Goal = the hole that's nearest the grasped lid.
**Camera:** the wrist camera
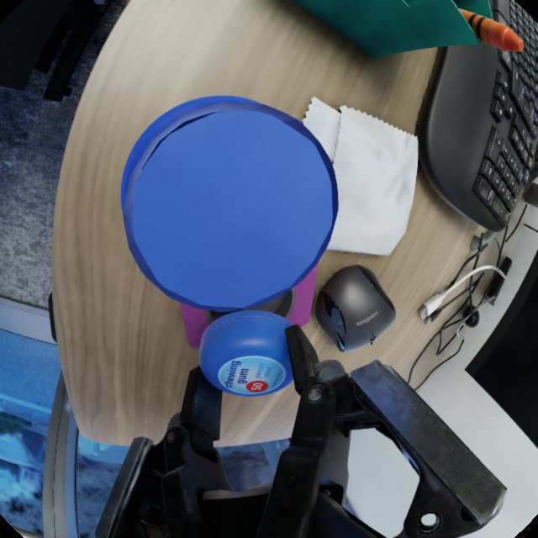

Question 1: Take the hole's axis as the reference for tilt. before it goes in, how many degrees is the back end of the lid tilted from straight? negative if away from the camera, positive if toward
+5°
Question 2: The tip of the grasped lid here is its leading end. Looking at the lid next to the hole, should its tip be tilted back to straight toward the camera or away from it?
Its tip should be tilted back toward the camera.
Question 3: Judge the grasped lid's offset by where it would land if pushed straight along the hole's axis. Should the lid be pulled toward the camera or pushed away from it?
pushed
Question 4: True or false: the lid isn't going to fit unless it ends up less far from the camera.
False
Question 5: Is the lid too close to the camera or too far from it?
Too close
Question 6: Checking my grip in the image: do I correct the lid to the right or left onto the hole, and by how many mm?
Right, 10.6 mm
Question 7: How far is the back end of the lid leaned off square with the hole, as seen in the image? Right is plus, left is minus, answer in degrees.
-15°
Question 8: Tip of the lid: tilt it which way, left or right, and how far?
15° to the left
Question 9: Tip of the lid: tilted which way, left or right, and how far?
15° to the right
